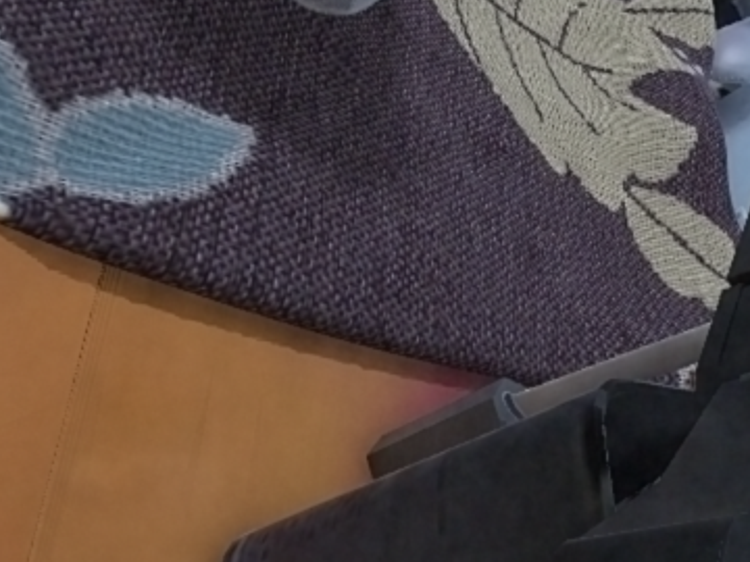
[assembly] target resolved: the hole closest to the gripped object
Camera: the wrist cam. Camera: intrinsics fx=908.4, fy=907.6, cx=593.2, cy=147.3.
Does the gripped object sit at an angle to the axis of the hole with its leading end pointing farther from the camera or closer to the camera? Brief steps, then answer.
Leading end at [520, 407]
50 mm back along its center line: [664, 356]
If it were straight, that would be at [667, 342]
The difference has a component of 7.7 px closer to the camera
At about 2.11 px/mm, that's 7.7 / 2.11 = 3.6 mm
Its rear end leans asin(3.6 / 50) = 4° that way, so its leading end points farther from the camera
Answer: Farther
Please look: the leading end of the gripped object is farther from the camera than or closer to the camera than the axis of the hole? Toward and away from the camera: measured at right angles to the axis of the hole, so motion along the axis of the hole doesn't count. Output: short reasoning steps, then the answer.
Leading end at [520, 407], hole at [516, 409]
Gap along the axis ≈ 6.0 mm
Pushed straight in, it lands at [504, 415]
Its miss has a component of 12.7 px closer to the camera
Scale that way ≈ 2.42 px/mm
Offset = 12.7 / 2.42 = 5.2 mm
Answer: Closer
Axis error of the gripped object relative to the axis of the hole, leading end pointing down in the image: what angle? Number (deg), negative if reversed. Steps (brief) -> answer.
Leading end at [520, 407]
50 mm back along its center line: [664, 356]
If it were straight, that would be at [667, 342]
The difference has a component of 11.7 px down in the image
At about 4.27 px/mm, that's 11.7 / 4.27 = 2.7 mm
Its rear end leans asin(2.7 / 50) = 3° that way, so its leading end points up in the image
Answer: -3
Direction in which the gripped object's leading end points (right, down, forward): [-0.73, 0.40, 0.55]
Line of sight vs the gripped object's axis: 46°
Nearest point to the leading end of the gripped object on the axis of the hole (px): [531, 402]
